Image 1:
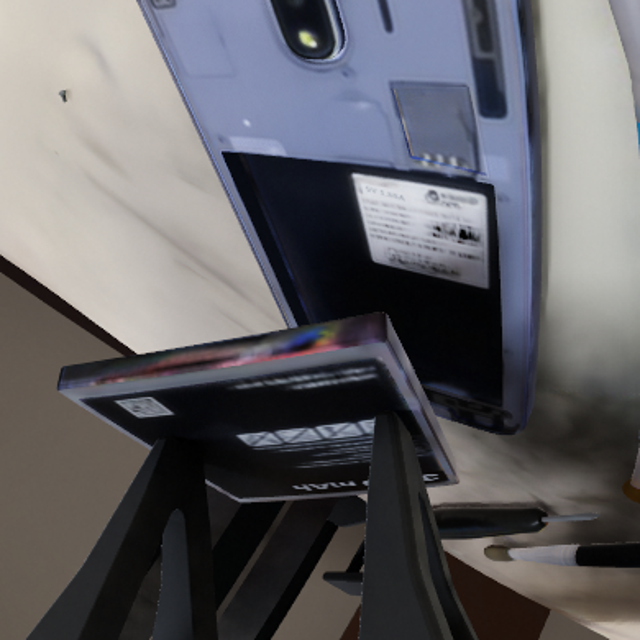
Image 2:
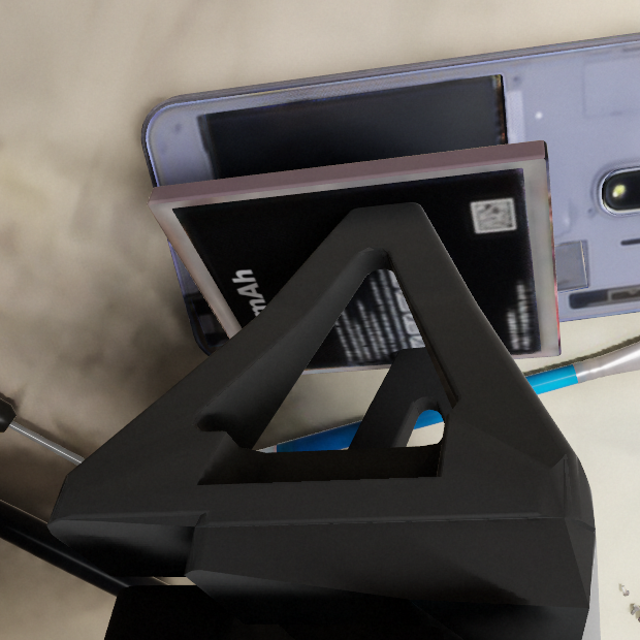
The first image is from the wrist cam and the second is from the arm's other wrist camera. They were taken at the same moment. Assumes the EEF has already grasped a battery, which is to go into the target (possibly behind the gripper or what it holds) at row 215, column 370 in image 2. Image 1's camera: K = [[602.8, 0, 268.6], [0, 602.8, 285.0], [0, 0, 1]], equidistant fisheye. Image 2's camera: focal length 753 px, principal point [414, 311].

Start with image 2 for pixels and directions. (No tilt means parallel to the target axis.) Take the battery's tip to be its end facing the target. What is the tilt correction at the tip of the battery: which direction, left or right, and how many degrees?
Left, 3°
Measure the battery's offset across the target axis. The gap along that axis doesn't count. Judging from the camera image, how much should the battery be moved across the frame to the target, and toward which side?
2 mm toward the left
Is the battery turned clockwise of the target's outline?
No.
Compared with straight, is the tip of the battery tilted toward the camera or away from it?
The tip is tilted 27° toward the camera.
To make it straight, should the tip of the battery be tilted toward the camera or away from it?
The tip should be tilted 27° away from the camera.
